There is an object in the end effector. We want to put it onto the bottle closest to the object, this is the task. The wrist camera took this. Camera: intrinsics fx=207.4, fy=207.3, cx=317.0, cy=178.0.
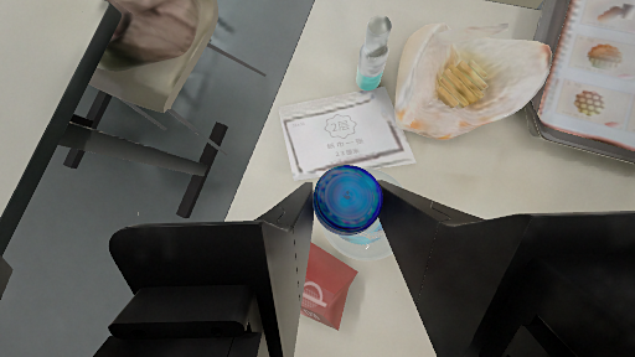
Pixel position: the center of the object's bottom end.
(344, 203)
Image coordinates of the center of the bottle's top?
(372, 213)
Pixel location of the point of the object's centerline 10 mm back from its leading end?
(347, 198)
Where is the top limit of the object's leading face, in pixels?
(343, 174)
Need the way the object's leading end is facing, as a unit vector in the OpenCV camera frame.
[0.01, 0.34, 0.94]
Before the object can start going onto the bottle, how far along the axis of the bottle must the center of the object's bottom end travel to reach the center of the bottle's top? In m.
Hard to tell when looking along the axis: probably 0.0040 to 0.0170 m. A look from the side would settle it.
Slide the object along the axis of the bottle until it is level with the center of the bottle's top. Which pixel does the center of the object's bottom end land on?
(344, 203)
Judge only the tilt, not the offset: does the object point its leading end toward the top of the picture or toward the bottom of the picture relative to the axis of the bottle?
Down
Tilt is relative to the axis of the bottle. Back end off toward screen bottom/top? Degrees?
Toward screen top, 12.3°
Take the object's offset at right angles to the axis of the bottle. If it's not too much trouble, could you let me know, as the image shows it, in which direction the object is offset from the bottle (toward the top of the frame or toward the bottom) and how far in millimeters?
Toward the top of the frame, 5.3 mm
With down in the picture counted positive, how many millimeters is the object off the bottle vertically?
-5.3 mm
